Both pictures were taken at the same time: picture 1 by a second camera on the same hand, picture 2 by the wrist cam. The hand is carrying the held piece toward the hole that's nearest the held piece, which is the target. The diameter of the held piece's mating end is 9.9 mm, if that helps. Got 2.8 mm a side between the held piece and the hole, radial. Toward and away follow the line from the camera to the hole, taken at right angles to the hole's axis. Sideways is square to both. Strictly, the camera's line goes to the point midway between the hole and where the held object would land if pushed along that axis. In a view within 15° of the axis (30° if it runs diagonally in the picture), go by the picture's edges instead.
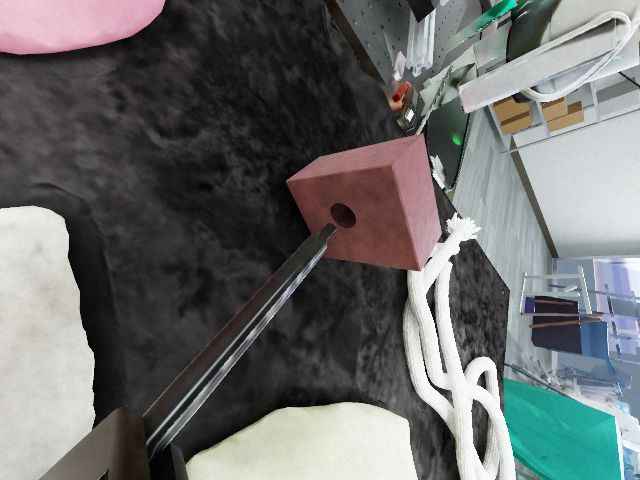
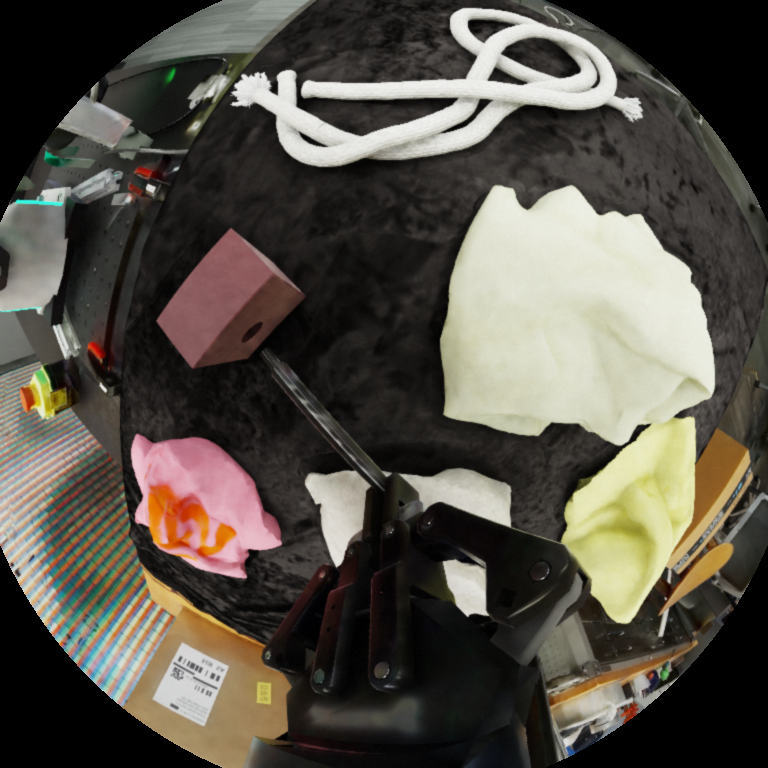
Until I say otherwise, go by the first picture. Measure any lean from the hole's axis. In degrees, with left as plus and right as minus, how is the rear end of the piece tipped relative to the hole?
-2°
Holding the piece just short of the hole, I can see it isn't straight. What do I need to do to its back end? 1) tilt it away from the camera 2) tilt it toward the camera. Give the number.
1
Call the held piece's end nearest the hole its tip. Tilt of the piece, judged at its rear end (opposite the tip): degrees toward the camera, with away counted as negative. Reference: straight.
7°
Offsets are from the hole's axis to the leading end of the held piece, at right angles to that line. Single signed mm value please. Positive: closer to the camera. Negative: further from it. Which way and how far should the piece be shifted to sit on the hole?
-2.6
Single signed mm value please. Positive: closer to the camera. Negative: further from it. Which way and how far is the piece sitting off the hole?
2.6
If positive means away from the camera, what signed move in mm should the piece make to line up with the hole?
+2.6 mm
